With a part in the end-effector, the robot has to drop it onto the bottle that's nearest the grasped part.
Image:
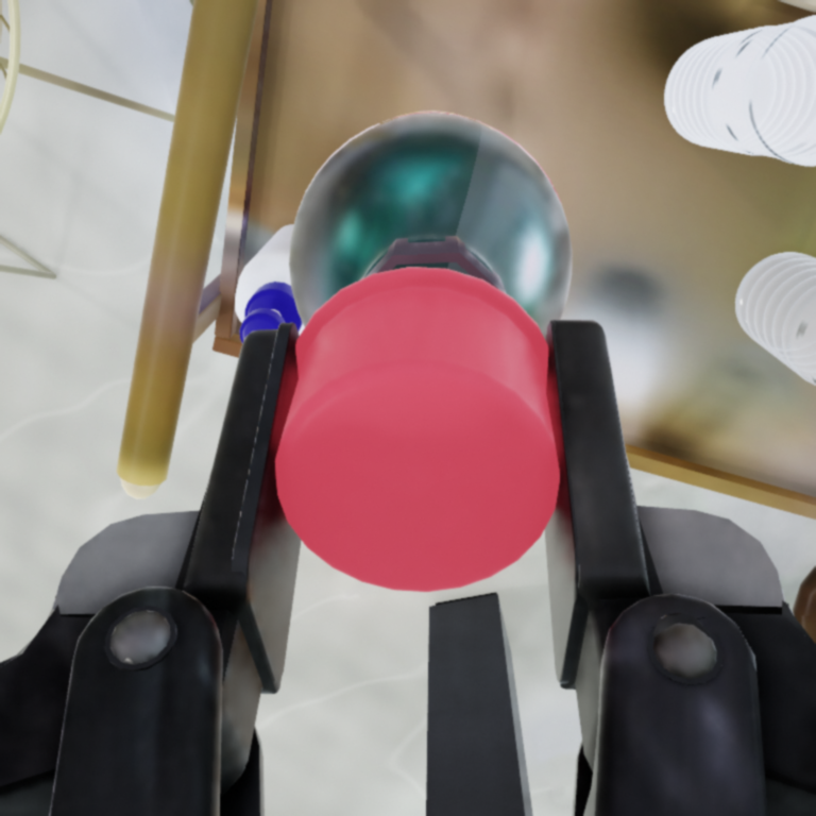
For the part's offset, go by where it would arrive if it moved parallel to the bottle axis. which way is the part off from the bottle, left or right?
left
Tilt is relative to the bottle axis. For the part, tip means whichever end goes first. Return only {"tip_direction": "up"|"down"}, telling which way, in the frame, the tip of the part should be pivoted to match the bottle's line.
{"tip_direction": "down"}
